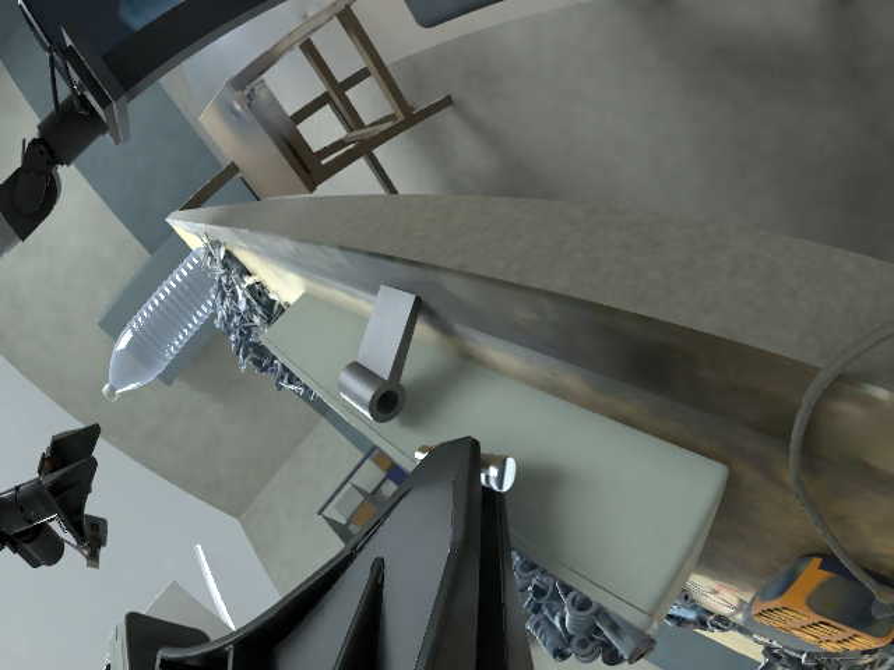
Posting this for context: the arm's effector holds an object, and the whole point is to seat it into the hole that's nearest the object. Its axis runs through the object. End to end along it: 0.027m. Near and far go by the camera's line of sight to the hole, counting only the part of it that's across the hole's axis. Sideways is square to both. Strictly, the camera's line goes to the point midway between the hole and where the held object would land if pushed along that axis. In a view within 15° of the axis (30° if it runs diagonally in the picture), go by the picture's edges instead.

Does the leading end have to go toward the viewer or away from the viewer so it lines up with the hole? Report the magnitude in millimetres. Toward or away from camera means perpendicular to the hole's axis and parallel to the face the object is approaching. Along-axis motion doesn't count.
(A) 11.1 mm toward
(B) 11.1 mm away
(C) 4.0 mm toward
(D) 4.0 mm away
D
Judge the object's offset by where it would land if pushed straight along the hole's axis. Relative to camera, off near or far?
Near
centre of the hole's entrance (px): (387, 402)
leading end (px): (421, 456)
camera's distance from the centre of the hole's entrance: 13.5 cm
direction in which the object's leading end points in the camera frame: [-0.78, 0.02, 0.63]
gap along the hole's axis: 26.8 mm
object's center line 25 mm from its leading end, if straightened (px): (489, 503)
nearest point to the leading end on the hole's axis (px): (443, 439)
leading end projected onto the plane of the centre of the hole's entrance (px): (367, 415)
